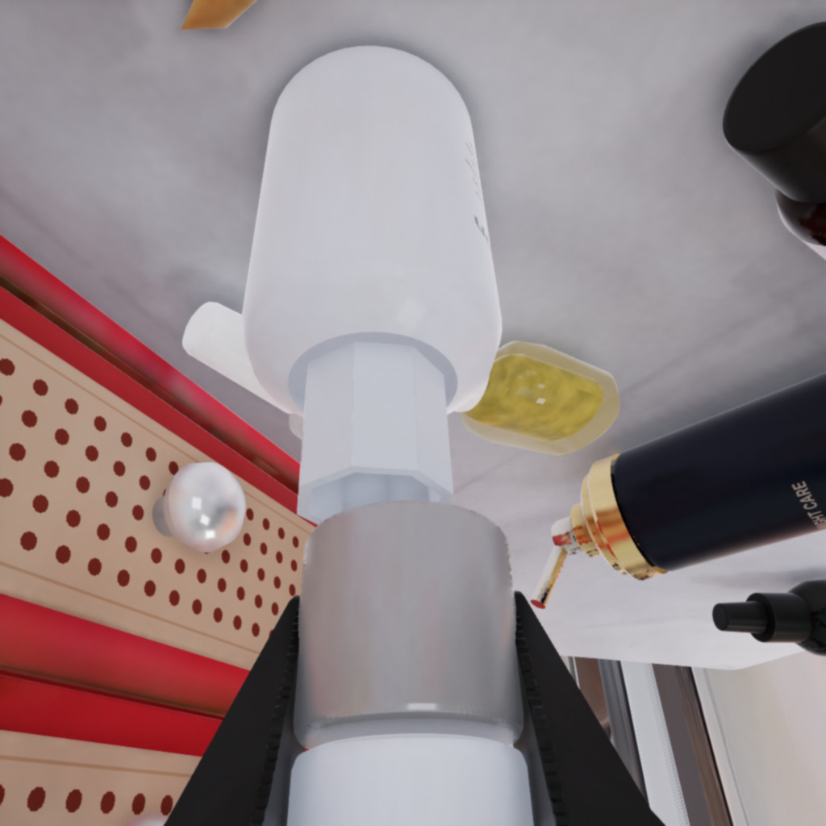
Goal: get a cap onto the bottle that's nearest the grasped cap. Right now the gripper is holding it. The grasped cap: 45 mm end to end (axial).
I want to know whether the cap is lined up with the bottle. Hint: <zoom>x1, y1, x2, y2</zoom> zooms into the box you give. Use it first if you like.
<zoom>130, 326, 630, 826</zoom>
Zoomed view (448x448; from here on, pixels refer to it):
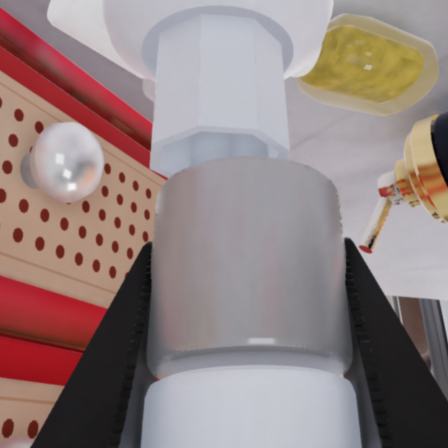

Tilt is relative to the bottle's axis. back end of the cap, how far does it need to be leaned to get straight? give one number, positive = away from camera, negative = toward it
+2°

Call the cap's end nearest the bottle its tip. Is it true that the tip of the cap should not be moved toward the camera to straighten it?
No

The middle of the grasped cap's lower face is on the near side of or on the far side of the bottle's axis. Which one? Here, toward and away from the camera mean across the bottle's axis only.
Far side

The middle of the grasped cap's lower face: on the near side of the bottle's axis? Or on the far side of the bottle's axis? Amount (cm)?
Far side, 0.2 cm

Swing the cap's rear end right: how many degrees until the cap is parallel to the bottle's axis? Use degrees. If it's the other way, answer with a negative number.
1

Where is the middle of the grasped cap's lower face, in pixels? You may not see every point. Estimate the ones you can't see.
(248, 196)

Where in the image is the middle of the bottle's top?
(218, 160)

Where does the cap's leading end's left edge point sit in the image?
(157, 197)

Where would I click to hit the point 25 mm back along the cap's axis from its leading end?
(250, 402)

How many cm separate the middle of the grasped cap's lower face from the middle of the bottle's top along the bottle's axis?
0.5 cm

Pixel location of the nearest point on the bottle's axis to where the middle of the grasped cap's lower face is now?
(218, 193)

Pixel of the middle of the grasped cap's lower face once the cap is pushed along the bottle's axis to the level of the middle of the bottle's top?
(246, 164)
